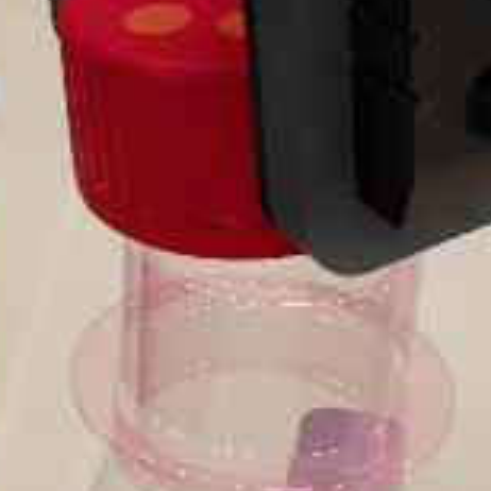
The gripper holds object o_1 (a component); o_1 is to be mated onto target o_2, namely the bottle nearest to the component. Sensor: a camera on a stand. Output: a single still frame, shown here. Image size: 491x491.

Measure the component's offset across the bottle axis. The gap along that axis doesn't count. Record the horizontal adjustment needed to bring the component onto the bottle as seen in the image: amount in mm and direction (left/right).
1.9 mm right
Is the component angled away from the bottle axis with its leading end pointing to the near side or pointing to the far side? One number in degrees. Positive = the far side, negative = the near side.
5.1
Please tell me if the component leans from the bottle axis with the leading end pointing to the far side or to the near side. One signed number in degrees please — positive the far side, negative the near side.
5.1
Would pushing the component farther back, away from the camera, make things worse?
No
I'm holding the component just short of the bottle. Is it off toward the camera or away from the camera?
It's off toward the camera.
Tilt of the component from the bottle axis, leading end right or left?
Right
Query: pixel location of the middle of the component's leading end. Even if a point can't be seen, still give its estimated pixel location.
(256, 157)
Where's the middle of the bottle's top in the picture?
(273, 224)
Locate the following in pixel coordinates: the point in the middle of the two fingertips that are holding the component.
(284, 48)
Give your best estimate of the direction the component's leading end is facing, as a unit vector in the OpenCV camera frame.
[0.10, 0.87, 0.48]
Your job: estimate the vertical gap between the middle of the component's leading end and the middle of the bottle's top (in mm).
6.6 mm
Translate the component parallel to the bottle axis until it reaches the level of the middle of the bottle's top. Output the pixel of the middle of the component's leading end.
(249, 228)
